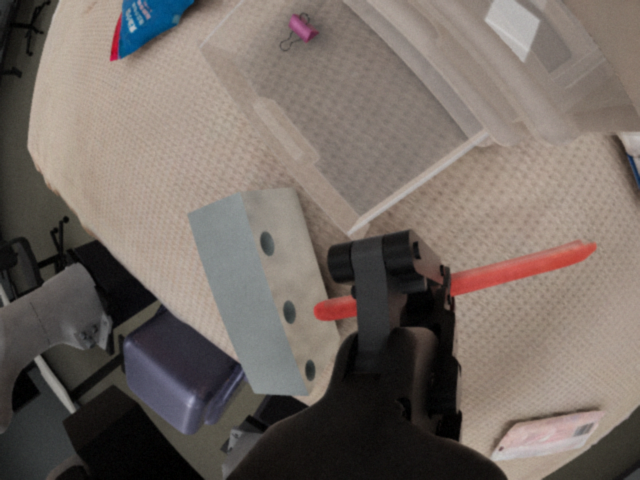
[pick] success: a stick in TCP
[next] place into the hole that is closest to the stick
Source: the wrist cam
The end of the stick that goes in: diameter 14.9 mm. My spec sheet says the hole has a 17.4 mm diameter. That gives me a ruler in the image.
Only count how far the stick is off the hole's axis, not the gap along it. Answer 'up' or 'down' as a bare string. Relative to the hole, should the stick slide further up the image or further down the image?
up
